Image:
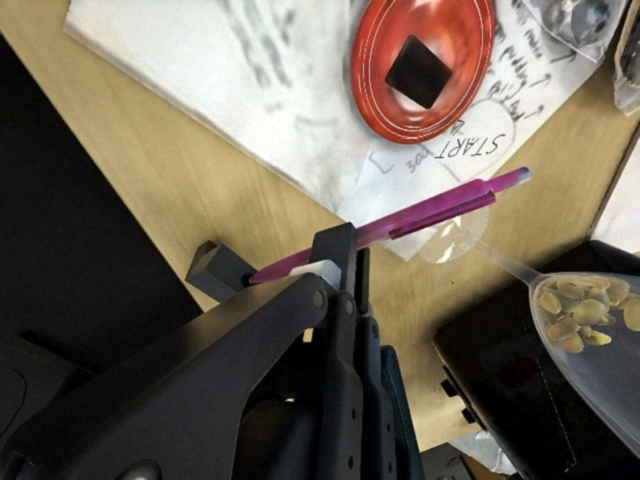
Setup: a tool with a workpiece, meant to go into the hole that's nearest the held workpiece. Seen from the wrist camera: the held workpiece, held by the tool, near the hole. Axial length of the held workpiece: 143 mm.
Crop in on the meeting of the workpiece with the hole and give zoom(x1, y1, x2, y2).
zoom(190, 210, 290, 310)
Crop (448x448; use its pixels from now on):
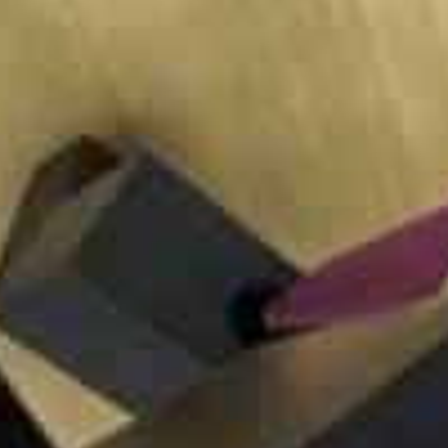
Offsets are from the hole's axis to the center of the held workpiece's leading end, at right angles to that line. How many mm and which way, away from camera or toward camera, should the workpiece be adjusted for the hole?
8.2 mm away from the camera.
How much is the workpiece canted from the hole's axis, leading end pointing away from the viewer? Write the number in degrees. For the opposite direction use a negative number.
-12
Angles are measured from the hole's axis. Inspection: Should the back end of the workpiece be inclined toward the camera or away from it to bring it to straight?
The back end should be inclined 12° toward the camera.
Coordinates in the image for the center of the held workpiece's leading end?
[270, 319]
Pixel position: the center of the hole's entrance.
[265, 320]
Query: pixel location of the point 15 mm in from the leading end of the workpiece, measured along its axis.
[353, 287]
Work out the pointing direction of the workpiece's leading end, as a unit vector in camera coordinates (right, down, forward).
[-0.85, 0.35, 0.40]
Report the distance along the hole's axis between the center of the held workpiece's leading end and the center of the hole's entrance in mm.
12.6 mm
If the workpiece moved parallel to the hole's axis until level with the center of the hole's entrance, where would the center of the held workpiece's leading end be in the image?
[220, 338]
